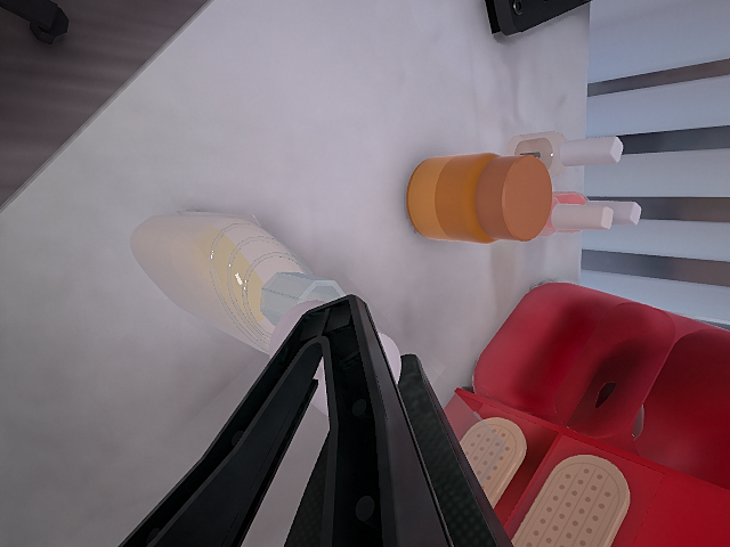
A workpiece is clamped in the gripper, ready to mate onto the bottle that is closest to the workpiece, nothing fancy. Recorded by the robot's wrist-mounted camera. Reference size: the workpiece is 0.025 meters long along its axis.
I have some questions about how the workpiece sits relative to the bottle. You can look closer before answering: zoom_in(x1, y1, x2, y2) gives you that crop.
zoom_in(200, 250, 390, 440)
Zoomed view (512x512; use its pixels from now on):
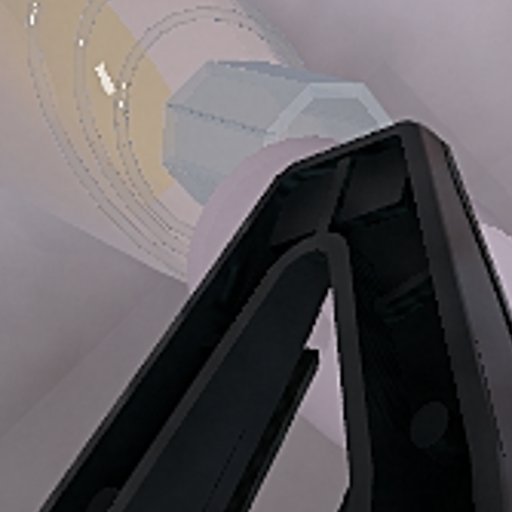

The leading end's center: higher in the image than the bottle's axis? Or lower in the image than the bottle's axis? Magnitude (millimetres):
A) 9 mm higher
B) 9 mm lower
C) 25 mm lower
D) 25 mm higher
B

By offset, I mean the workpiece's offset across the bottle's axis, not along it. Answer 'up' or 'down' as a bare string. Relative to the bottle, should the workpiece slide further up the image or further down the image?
up

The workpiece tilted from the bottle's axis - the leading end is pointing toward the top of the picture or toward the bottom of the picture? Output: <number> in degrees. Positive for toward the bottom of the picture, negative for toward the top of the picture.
-5

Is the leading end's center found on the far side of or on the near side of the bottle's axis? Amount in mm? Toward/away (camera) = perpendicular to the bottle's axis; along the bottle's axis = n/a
6 mm to the near side

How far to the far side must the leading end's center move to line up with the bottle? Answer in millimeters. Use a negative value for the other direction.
6

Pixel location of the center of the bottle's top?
(330, 162)

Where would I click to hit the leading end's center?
(295, 249)

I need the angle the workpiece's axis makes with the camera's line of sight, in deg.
36

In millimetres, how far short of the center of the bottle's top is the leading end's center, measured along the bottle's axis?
7 mm

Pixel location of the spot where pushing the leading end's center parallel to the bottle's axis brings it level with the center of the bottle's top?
(254, 233)

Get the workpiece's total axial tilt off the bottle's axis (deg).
5
